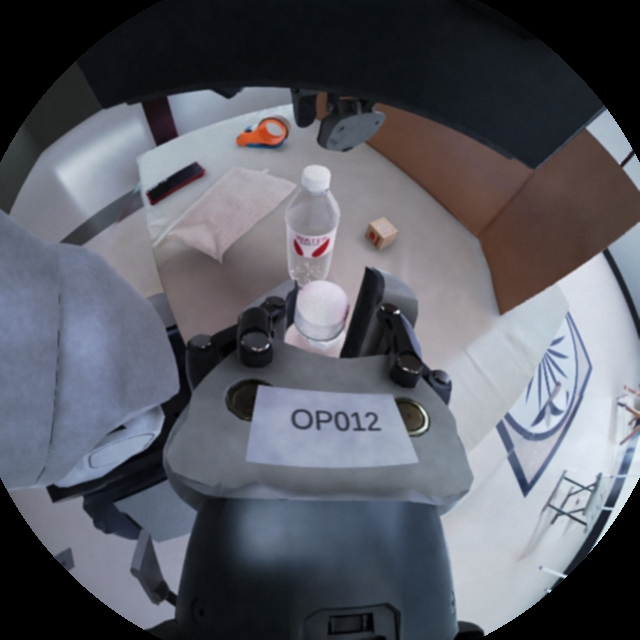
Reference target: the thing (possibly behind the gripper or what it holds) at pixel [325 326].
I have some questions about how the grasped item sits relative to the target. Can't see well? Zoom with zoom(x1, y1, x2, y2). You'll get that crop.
zoom(270, 280, 380, 390)
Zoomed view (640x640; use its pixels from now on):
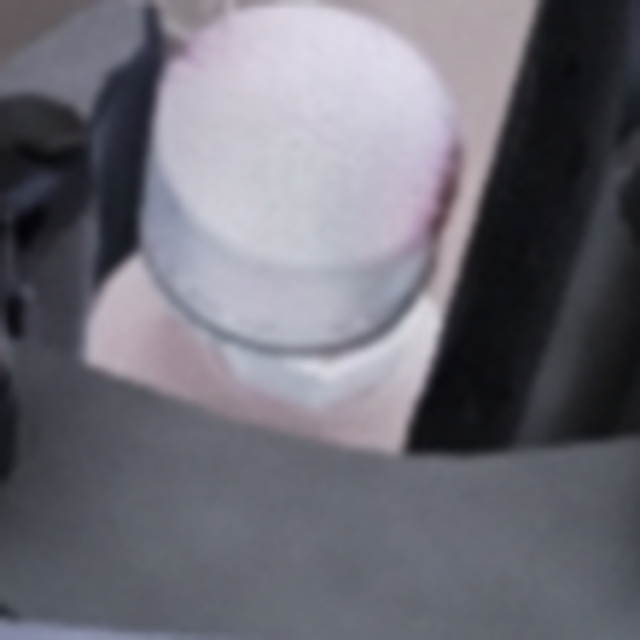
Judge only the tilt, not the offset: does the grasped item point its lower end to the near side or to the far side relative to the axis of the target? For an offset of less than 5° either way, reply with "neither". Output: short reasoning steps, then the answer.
If it were straight, the grasped item would be seen about 21° from end-on
It's seen about 29° from end-on
Its upper end leans 29 - 21 = 8° to the far side, so its lower end points to the near side
Answer: near side
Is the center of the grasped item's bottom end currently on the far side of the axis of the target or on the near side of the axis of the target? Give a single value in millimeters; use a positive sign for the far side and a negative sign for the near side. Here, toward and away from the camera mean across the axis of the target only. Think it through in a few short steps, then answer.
Lower end at (287, 220), target at (322, 267)
Gap along the axis ≈ 18.7 mm
Pushed straight on, it lands at (273, 273)
Its miss has a component of 20.9 px to the near side
Scale that way ≈ 7.78 px/mm
Offset = 20.9 / 7.78 = 2.7 mm
Answer: -2.7
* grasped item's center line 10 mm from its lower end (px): (300, 174)
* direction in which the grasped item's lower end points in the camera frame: [-0.13, 0.46, 0.88]
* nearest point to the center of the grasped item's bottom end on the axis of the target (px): (343, 214)
